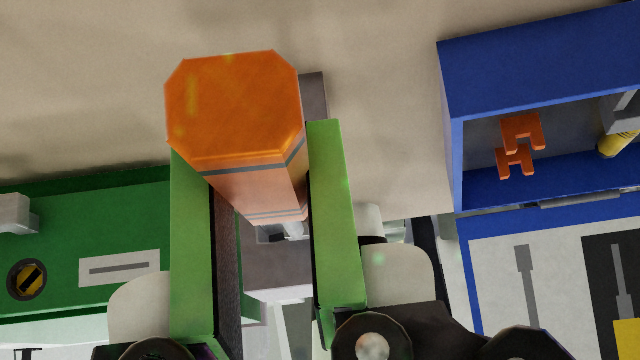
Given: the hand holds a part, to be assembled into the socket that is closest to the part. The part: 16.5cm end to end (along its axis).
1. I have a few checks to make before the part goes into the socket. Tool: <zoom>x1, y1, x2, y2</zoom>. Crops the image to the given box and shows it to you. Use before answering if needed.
<zoom>240, 170, 370, 300</zoom>
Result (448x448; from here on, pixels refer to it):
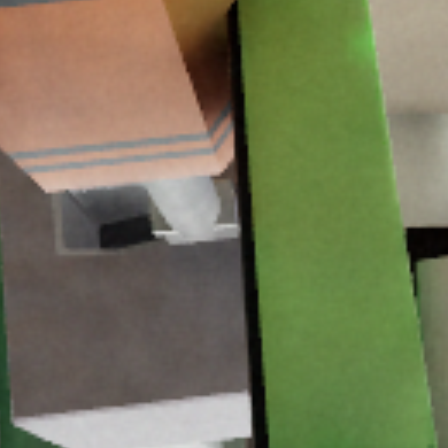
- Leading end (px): [205, 232]
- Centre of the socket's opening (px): [113, 210]
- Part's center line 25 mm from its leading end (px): [192, 207]
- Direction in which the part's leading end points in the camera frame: [0.02, 0.20, 0.98]
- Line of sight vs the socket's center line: 15.4°
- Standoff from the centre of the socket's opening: 0.6 mm
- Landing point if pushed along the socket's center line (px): [205, 233]

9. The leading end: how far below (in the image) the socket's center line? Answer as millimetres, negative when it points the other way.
3.1

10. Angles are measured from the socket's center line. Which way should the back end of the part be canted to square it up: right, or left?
It should be canted left.

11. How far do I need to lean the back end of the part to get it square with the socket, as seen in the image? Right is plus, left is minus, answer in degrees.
-4.2°

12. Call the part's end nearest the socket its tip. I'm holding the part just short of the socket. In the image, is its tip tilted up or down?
Up

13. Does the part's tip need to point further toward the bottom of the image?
Yes
